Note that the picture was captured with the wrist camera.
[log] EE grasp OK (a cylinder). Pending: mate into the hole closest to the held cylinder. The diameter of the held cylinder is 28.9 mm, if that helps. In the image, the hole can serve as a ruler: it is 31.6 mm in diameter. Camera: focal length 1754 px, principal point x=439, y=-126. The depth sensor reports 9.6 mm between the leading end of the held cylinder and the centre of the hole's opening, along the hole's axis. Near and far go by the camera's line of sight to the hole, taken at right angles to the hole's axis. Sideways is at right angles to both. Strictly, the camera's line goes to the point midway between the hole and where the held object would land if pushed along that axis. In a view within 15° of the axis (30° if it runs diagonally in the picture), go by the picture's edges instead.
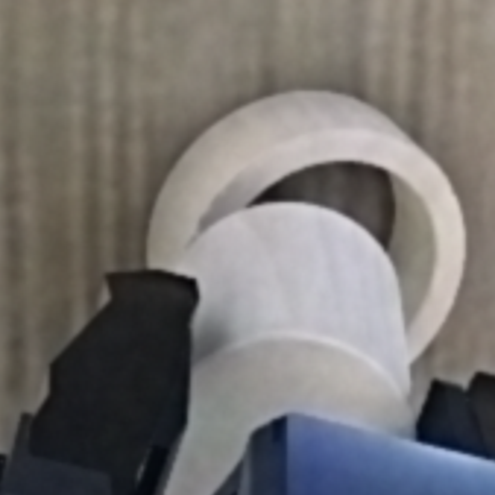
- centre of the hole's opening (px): x=326, y=275
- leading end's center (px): x=284, y=305
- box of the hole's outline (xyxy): [211, 162, 437, 385]
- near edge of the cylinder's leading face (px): x=223, y=217
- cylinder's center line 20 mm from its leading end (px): x=284, y=397
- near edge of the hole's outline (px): x=264, y=191
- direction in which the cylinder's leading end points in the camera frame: [-0.09, -0.29, 0.95]
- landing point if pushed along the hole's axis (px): x=260, y=271
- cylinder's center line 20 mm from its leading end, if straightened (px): x=342, y=384
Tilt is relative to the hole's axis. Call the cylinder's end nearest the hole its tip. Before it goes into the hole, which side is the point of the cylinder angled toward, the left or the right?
It's angled toward the right.
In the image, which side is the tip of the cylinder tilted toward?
Right
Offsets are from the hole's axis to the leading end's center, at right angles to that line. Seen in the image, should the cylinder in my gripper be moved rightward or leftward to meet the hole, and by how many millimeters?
Rightward, 6.5 mm
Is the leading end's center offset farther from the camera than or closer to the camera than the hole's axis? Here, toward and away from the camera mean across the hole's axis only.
closer
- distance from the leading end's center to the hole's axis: 9.6 mm
